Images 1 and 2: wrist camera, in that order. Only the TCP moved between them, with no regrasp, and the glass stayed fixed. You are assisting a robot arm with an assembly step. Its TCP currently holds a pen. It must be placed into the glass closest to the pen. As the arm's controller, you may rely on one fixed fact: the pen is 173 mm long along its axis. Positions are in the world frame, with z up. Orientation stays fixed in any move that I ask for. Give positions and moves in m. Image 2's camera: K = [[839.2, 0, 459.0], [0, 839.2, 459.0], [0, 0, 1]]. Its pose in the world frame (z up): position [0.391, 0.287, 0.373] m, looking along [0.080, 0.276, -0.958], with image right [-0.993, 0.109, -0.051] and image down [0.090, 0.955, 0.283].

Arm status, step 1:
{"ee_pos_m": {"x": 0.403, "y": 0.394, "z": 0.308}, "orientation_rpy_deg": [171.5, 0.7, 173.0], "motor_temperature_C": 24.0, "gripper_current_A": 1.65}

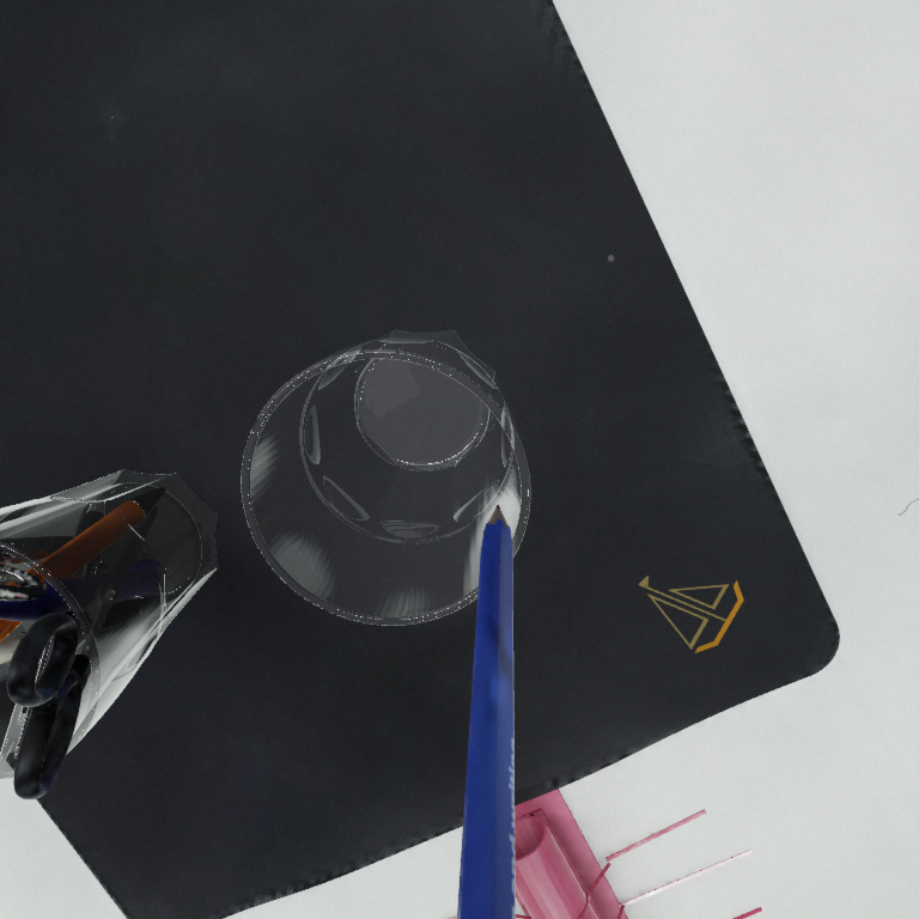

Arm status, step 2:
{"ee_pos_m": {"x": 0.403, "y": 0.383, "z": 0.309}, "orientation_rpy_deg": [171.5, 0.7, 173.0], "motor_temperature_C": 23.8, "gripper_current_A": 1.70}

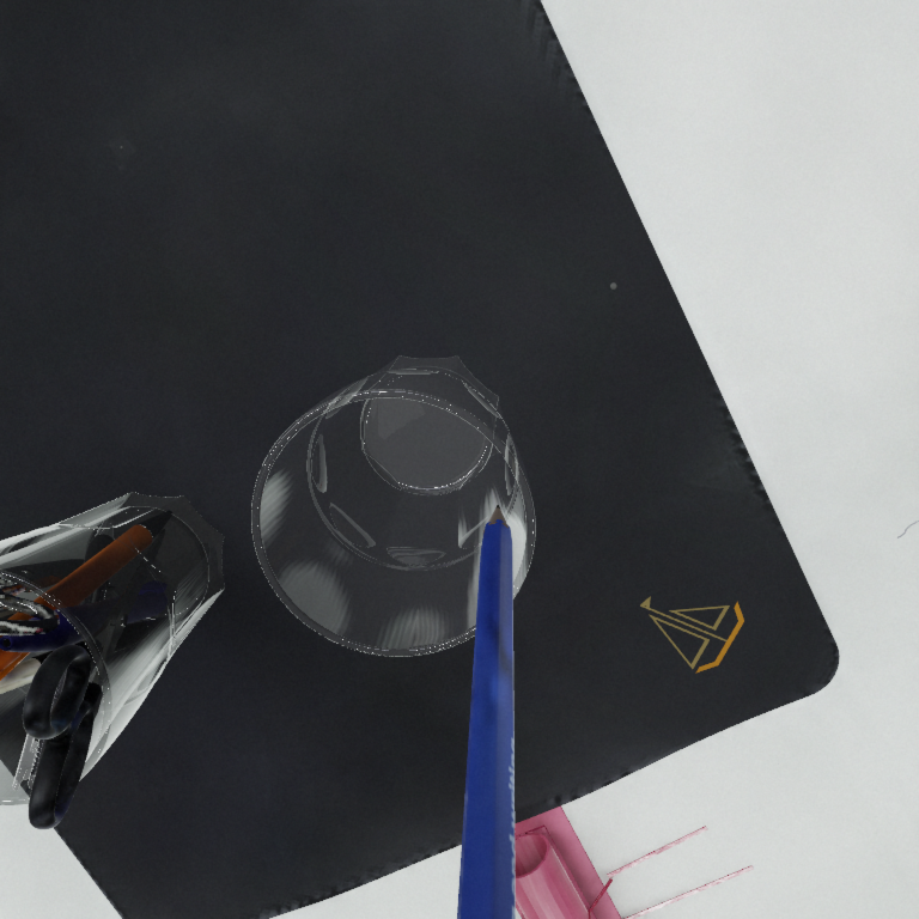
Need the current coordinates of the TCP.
{"x": 0.403, "y": 0.383, "z": 0.309}

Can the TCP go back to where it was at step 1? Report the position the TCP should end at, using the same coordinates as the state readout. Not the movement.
{"x": 0.403, "y": 0.394, "z": 0.308}
